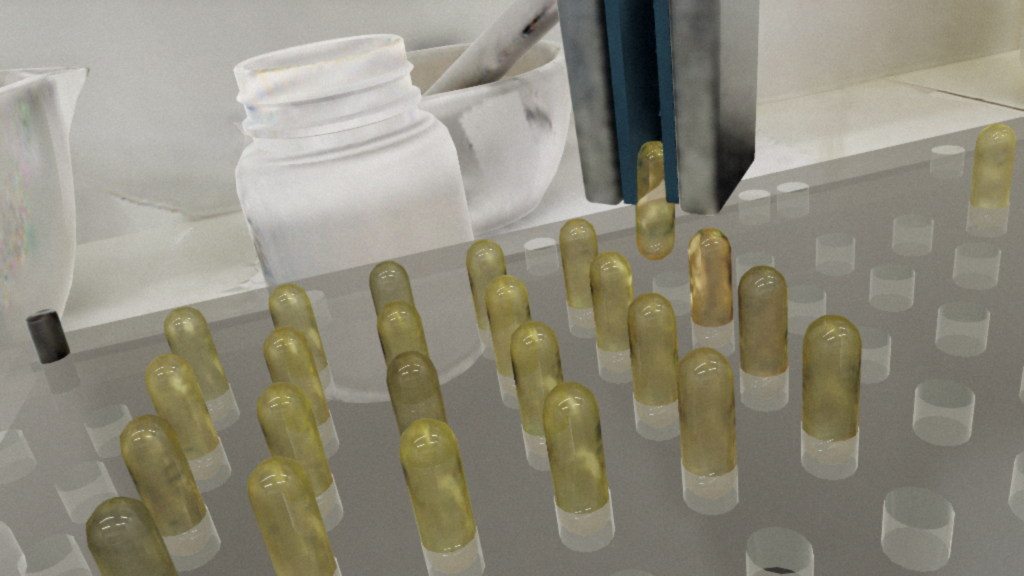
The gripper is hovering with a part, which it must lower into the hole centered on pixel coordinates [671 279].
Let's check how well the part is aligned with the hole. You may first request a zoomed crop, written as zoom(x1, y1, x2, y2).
zoom(490, 80, 750, 340)
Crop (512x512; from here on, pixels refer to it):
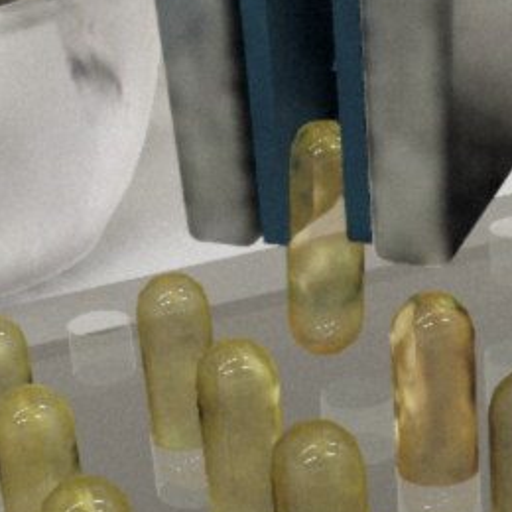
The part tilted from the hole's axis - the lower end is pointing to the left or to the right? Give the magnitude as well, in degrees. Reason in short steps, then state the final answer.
Lower end at (325, 352)
10 mm back along its center line: (324, 237)
If it were straight, that would be at (316, 238)
The difference has a component of 8.0 px to the right
At about 12.81 px/mm, that's 8.0 / 12.81 = 0.6 mm
Its back end leans asin(0.6 / 10) = 3° that way, so its lower end points to the left
Final answer: 3° left
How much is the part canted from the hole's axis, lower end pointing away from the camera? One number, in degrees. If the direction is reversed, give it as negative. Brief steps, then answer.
Lower end at (325, 352)
10 mm back along its center line: (324, 237)
If it were straight, that would be at (316, 238)
The difference has a component of 0.2 px nearer to the camera
At about 4.33 px/mm, that's 0.2 / 4.33 = 0.0 mm
Its back end leans asin(0.0 / 10) = 0° that way
Final answer: 0
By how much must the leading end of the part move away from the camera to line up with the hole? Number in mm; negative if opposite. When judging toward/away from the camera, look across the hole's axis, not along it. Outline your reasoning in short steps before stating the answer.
Lower end at (325, 352), hole at (357, 392)
Gap along the axis ≈ 6.2 mm
Pushed straight in, it lands at (330, 419)
Its miss has a component of 25.1 px nearer to the camera
Scale that way ≈ 5.17 px/mm
Offset = 25.1 / 5.17 = 4.9 mm
Final answer: 4.9
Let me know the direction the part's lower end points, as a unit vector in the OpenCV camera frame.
[0.09, 0.90, 0.44]
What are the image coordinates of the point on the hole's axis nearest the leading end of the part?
(352, 326)
